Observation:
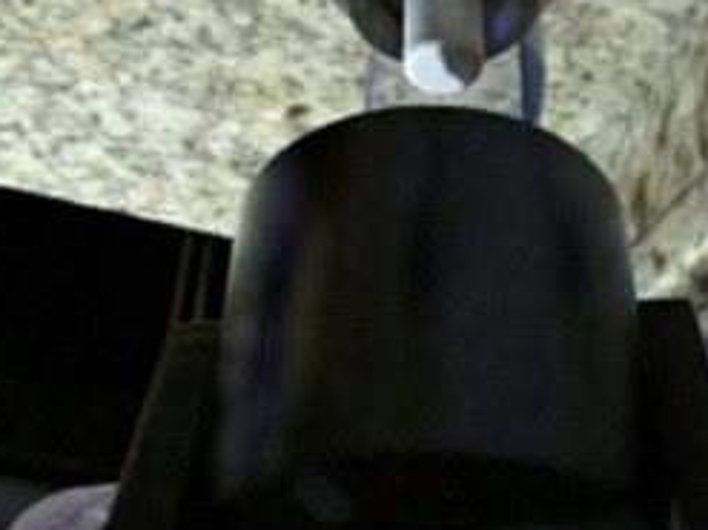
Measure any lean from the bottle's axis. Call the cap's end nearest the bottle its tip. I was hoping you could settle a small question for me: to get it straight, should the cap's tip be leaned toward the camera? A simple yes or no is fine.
Yes
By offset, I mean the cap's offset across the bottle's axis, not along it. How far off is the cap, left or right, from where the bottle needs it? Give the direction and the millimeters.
1.9 mm left
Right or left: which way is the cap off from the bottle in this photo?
It's off to the left.
